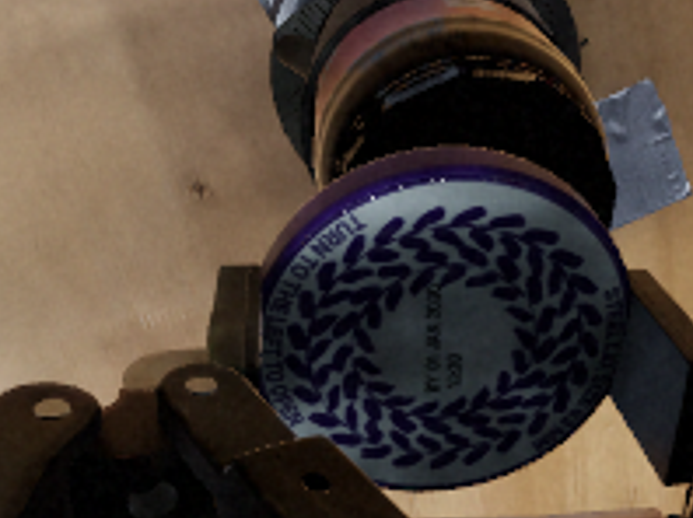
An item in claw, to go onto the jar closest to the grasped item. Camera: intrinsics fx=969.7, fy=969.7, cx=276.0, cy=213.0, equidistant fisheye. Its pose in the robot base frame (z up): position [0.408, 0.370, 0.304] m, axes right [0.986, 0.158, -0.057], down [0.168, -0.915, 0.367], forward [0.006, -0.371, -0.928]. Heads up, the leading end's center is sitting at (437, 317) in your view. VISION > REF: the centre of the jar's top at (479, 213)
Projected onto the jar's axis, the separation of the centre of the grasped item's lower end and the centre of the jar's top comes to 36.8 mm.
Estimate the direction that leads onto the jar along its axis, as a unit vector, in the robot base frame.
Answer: [0.00, 0.00, -1.00]
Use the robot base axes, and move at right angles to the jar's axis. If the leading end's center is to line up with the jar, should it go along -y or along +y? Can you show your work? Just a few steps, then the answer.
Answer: Move right ≈ 13.2 mm, along [0.88, 0.47, 0.00]
Move farther from the camera ≈ -1.3 mm, along [0.47, -0.88, 0.00]
y: 13.2 × 0.47 + -1.3 × -0.88 = 7.3 mm
Answer: +y
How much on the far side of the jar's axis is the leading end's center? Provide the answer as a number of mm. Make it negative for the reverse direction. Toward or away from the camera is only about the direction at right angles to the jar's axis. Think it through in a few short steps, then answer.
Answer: Leading end at (437, 317), jar at (479, 213)
Gap along the axis ≈ 36.8 mm
Pushed straight on, it lands at (421, 236)
Its miss has a component of 5.7 px farther from the camera
Scale that way ≈ 4.4 px/mm
Offset = 5.7 / 4.4 = 1.3 mm
Answer: +1.3
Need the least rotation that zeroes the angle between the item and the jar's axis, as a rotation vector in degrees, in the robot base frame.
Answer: [-4, -5, 0]
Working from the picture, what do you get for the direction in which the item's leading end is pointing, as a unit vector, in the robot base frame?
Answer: [-0.08, 0.08, -0.99]
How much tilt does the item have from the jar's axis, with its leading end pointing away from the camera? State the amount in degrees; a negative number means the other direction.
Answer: -6
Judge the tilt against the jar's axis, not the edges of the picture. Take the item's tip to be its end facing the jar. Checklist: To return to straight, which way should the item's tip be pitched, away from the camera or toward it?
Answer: The tip should be pitched 6° away from the camera.
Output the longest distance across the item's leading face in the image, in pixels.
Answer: 371
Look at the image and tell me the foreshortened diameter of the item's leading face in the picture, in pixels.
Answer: 309
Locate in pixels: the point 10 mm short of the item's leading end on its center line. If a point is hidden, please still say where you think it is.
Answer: (446, 350)
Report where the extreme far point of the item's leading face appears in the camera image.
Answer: (476, 451)
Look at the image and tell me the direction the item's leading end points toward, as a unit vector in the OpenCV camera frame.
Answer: [-0.01, -0.45, 0.89]
